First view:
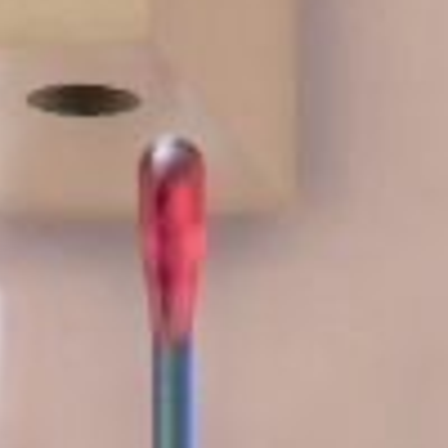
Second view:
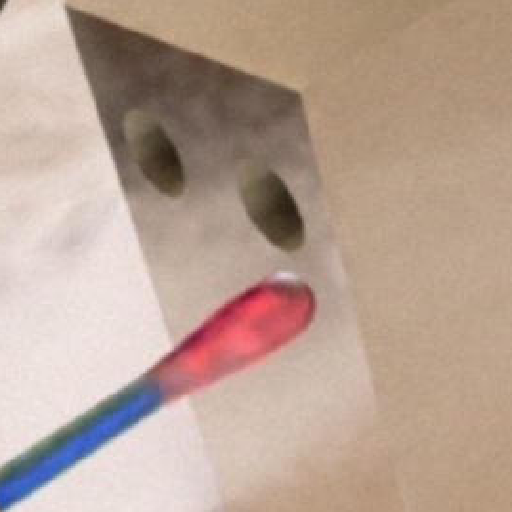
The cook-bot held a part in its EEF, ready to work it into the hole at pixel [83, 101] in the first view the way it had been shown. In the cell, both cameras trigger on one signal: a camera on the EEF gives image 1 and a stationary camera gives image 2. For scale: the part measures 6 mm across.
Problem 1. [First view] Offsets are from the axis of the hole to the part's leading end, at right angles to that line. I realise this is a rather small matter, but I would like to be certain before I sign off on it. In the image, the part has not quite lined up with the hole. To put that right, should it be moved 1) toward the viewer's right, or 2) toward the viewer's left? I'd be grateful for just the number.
2
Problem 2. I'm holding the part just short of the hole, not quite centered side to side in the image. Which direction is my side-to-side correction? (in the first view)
Leftward.
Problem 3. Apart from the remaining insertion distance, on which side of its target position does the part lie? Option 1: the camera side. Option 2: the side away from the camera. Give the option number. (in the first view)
2
